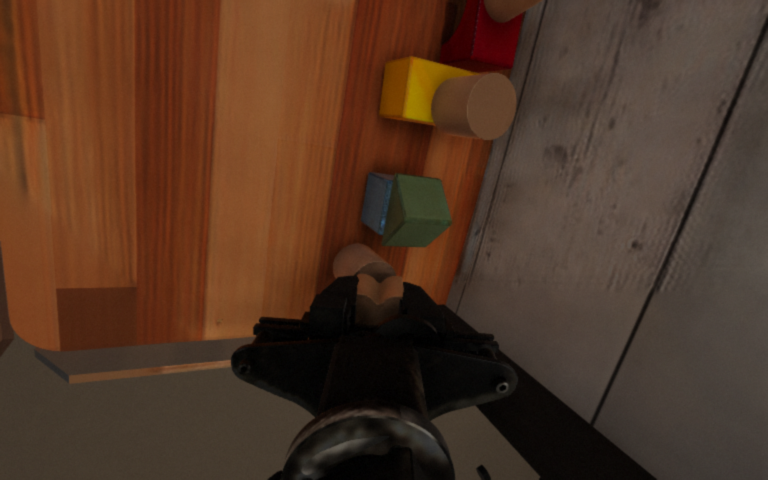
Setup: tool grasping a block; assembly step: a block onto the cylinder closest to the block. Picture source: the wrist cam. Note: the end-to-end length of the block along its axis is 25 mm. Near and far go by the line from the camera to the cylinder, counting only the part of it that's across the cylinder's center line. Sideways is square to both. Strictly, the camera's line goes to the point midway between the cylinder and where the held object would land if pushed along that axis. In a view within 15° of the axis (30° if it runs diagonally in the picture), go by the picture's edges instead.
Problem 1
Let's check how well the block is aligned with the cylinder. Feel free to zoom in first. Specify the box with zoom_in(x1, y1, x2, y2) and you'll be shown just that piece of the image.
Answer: zoom_in(290, 240, 420, 370)
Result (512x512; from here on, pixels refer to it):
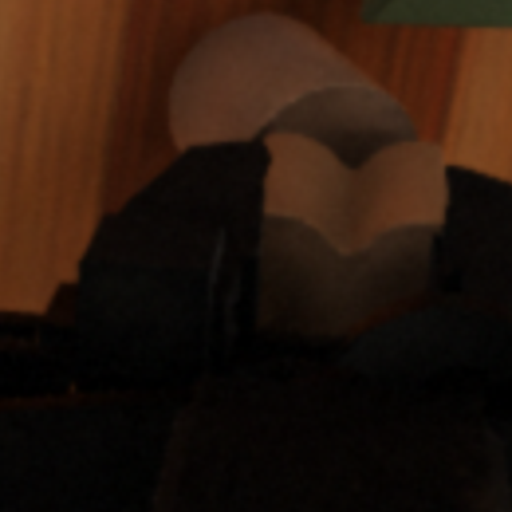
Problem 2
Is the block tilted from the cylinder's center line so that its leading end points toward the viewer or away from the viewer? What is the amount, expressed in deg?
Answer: 19° away
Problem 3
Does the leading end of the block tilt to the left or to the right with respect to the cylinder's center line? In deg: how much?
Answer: 18° right
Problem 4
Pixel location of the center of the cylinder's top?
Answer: (330, 177)
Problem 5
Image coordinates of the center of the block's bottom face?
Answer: (348, 218)
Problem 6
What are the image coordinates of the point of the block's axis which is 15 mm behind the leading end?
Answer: (346, 269)
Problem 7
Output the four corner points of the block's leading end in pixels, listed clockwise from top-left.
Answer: (263, 129), (444, 141), (430, 304), (255, 293)
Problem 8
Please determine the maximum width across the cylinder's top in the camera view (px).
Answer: 204
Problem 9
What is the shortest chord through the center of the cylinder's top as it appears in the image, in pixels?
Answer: 164
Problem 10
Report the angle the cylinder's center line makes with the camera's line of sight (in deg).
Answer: 36
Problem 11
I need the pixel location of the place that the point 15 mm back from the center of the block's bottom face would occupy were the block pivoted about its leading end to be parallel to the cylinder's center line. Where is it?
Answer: (397, 271)
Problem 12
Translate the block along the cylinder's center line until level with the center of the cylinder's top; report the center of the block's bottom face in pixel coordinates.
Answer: (325, 194)
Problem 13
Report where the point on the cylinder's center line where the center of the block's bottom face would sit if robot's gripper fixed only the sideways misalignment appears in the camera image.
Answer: (353, 201)
